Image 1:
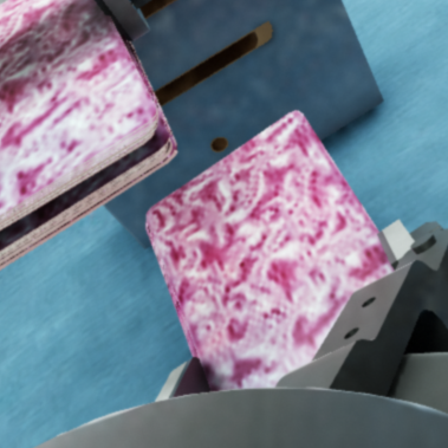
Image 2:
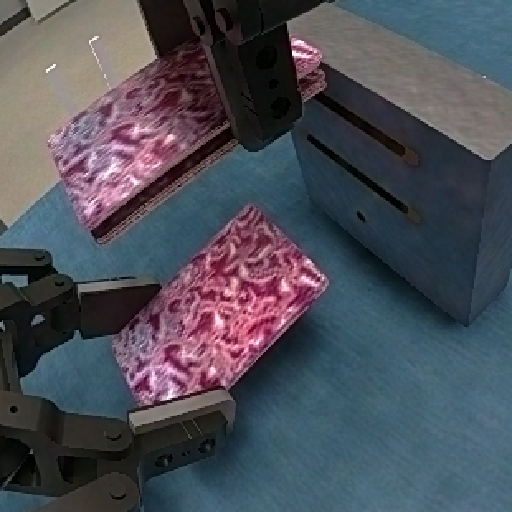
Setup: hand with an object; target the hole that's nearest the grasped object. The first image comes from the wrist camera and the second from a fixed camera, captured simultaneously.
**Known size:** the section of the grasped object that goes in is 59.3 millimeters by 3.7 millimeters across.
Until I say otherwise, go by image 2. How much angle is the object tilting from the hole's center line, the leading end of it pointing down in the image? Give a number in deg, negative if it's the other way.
-4
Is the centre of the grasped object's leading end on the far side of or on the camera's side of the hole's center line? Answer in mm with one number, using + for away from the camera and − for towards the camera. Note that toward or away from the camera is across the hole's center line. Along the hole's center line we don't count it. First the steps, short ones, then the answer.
Image 2: leading end at [287, 237], hole at [352, 170]
Image 1: leading end at [219, 164], hole at [178, 86]
Let g be the gap along the axis, d the offset away from image 2's camera, and s the offset downward in image 2
s ≈ 5.4 mm
In image 2 it looks 34.7 mm out along the axis: 0.92 g + 0.39 d - 0.01 s = 34.7
In image 1 it looks 0.3 mm across the axis (right is positive): -0.53 d + 0.85 s = 0.3
Solving: g = 34.3 mm, d = 8.1 mm
Answer: 8.1
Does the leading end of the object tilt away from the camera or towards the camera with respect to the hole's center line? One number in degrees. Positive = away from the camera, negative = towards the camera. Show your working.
If it were straight, the object would be seen about 78° from end-on
It's seen about 87° from end-on
Its rear end leans 87 - 78 = 9° away from the camera, so its leading end points towards the camera
Answer: -9
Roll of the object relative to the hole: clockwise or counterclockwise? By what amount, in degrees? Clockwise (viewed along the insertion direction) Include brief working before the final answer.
Across its leading end, its midline runs from [252, 200] to [331, 282]
Matched to the hole, that would run from [249, 197] to [334, 285]
So it's rolled about 5° counterclockwise
Answer: Counterclockwise, 5°
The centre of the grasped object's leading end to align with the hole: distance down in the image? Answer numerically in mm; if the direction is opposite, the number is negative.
-5.4
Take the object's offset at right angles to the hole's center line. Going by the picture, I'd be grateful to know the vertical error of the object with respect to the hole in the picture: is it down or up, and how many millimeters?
Down, 5.4 mm
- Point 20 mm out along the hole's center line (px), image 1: [194, 116]
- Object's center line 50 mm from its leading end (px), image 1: [282, 293]
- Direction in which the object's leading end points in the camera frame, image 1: [-0.40, -0.69, 0.60]
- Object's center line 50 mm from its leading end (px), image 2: [194, 328]
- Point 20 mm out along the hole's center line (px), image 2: [312, 200]
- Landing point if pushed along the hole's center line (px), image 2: [354, 186]
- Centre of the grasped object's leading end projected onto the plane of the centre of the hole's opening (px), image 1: [191, 108]
